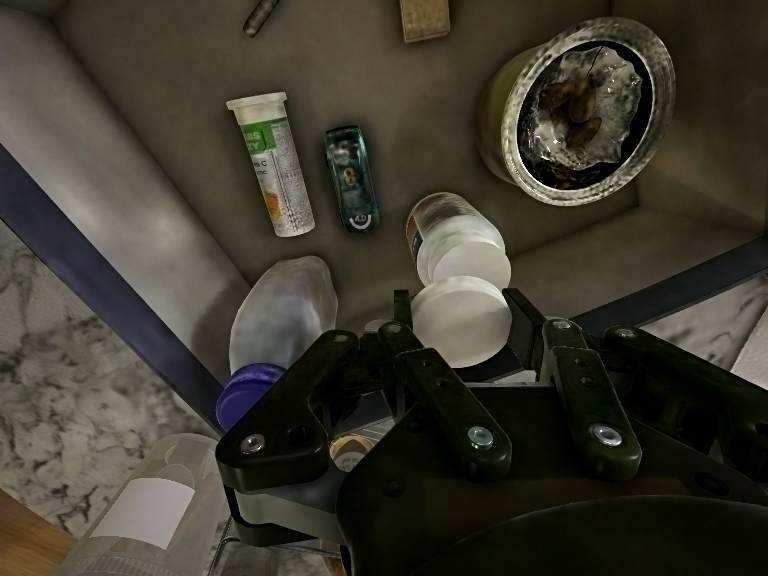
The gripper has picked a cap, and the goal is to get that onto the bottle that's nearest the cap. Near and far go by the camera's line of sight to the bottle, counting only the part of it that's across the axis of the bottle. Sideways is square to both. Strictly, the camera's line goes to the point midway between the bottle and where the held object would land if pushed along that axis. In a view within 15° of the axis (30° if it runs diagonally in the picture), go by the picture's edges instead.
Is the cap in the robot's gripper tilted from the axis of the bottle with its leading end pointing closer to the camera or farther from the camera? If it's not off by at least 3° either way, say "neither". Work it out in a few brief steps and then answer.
If it were straight, the cap would be seen about 34° from end-on
It's seen about 40° from end-on
Its tail end leans 40 - 34 = 6° farther from the camera, so its leading end points closer to the camera
Answer: closer
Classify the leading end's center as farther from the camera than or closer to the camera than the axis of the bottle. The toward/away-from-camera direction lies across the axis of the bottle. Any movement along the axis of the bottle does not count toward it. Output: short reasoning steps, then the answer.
Leading end at (455, 317), bottle at (471, 278)
Gap along the axis ≈ 23.4 mm
Pushed straight on, it lands at (446, 294)
Its miss has a component of 3.3 px farther from the camera
Scale that way ≈ 1.66 px/mm
Offset = 3.3 / 1.66 = 2.0 mm
Answer: farther
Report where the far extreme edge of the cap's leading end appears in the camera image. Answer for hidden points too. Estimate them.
(473, 349)
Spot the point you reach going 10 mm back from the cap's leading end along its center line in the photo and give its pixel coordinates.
(459, 331)
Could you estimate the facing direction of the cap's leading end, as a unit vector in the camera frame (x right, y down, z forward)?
[0.00, -0.56, 0.83]
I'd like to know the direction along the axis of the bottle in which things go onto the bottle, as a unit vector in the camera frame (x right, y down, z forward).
[-0.03, -0.45, 0.89]
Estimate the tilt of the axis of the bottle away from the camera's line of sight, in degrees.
30°
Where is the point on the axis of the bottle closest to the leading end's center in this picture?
(484, 300)
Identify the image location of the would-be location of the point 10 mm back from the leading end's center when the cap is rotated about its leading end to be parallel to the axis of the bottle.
(460, 329)
